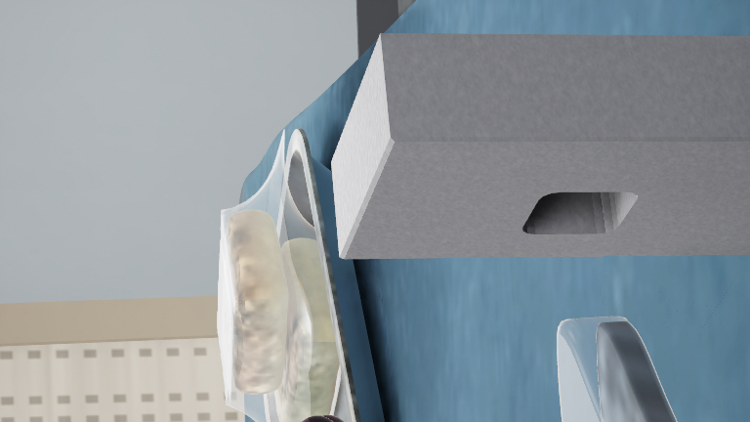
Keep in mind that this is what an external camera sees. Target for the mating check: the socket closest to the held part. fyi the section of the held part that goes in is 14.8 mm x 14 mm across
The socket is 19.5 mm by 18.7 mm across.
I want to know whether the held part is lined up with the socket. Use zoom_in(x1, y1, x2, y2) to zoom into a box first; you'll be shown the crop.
zoom_in(400, 72, 750, 422)
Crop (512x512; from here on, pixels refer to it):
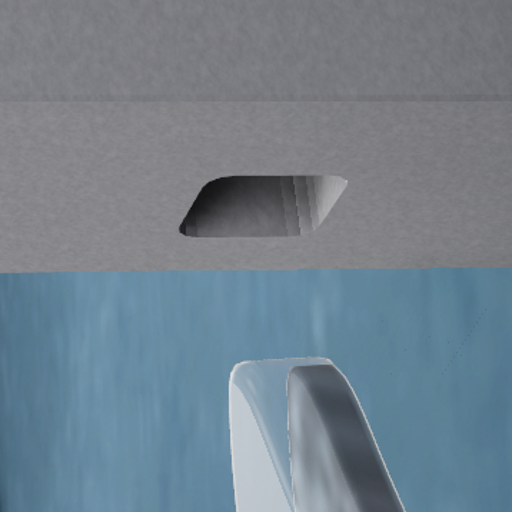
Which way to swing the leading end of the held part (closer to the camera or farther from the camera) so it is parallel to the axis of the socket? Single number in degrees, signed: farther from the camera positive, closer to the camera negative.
+1
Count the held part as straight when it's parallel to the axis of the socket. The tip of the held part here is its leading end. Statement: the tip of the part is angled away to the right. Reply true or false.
false
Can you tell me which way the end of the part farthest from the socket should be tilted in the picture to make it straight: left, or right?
Left
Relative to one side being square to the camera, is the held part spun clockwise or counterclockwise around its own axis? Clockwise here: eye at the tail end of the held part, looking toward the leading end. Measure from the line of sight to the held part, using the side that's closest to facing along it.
Clockwise
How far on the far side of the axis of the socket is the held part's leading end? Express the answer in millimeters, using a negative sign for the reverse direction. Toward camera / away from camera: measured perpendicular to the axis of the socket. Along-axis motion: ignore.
-0.1
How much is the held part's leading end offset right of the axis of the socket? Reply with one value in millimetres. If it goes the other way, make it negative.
-0.3
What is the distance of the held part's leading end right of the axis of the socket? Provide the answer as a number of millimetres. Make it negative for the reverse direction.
-0.3
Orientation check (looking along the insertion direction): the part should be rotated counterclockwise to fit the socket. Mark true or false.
True
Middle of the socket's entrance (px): [262, 206]
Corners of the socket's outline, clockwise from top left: [209, 175], [354, 175], [312, 236], [172, 237]
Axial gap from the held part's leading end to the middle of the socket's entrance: 20.4 mm
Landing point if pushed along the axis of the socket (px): [259, 206]
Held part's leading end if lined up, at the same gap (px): [281, 357]
